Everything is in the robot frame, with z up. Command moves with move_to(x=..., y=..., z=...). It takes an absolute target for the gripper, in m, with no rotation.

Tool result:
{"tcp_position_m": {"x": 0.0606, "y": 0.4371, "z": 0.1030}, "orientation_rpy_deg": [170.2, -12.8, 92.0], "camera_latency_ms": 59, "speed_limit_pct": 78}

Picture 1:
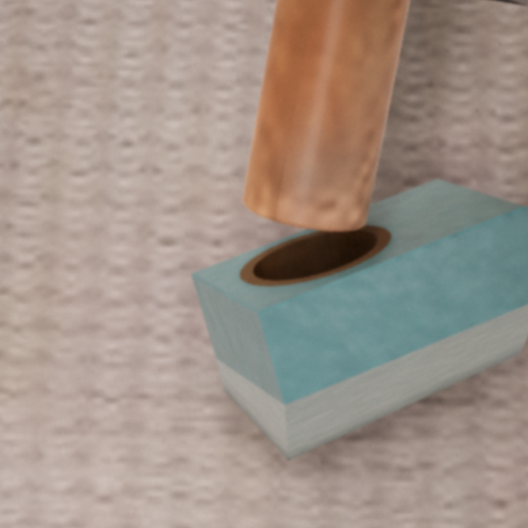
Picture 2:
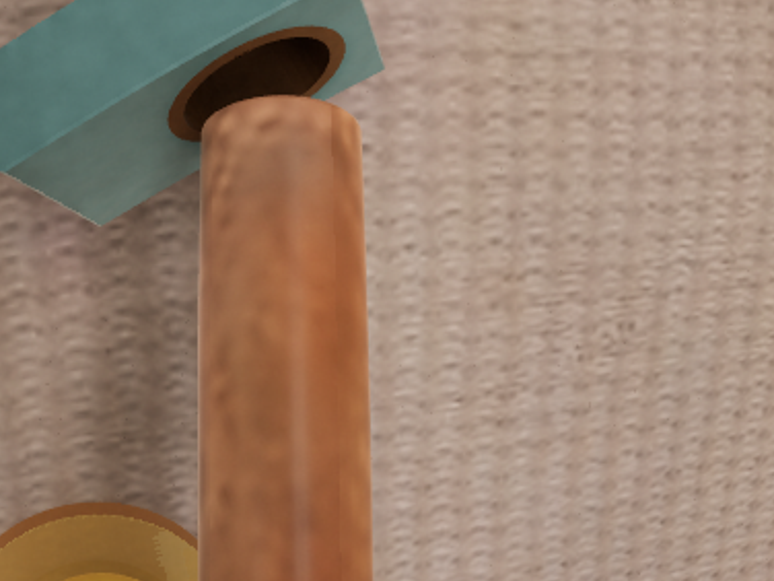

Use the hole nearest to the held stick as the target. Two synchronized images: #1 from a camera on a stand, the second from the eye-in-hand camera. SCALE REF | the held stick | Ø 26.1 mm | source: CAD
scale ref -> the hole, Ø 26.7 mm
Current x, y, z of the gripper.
{"x": 0.0606, "y": 0.4371, "z": 0.1030}
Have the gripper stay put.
move_to(x=0.0606, y=0.4371, z=0.1030)
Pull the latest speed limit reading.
78%
